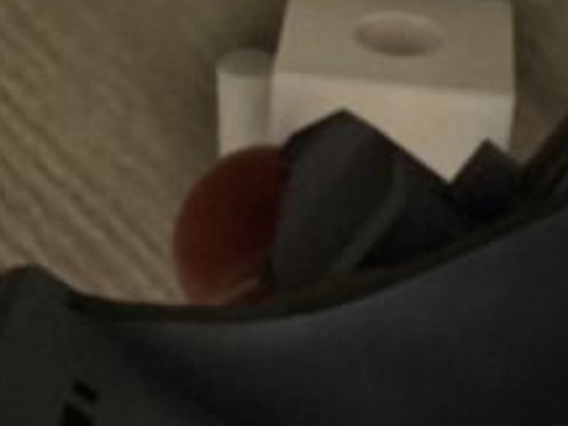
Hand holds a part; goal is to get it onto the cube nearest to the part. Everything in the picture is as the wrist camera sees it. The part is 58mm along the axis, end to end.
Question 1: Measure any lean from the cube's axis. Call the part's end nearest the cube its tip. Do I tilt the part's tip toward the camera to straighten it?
Yes.

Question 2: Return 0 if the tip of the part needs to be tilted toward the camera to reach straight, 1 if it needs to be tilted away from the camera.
0

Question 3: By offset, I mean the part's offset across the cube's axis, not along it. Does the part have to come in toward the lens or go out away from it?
in

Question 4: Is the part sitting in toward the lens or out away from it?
out

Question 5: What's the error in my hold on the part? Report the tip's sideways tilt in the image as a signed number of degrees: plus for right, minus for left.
-10°

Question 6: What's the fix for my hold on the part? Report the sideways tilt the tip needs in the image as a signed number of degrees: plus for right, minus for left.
10°
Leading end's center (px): (268, 227)
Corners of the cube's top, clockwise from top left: (271, 76), (512, 101), (485, 288), (261, 264)
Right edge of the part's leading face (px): (358, 237)
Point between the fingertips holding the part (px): (311, 355)
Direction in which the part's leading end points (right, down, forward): [-0.13, -0.41, 0.90]
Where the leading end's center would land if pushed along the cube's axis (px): (277, 184)
